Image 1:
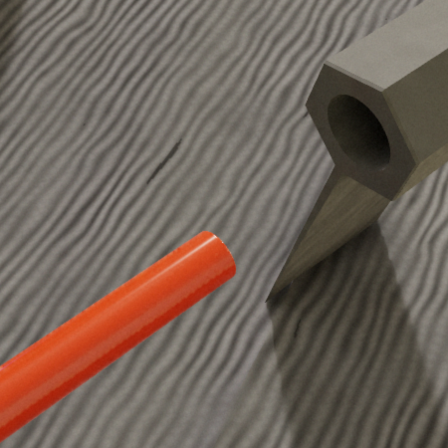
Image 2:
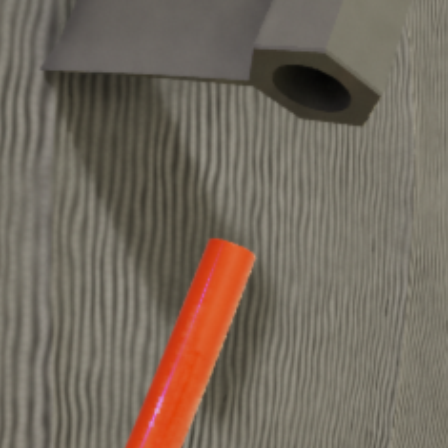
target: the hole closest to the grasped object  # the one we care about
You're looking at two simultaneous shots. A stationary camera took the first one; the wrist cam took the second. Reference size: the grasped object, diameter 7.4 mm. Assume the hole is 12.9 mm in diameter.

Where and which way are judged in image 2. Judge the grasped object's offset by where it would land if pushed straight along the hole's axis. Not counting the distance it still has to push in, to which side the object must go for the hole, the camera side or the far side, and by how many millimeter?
To the camera side, 3.7 mm.
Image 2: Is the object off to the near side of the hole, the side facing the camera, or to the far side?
far
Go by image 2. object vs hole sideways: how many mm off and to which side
2.4 mm, left
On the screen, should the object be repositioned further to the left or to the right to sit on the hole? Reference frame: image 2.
It should be repositioned further to the right.
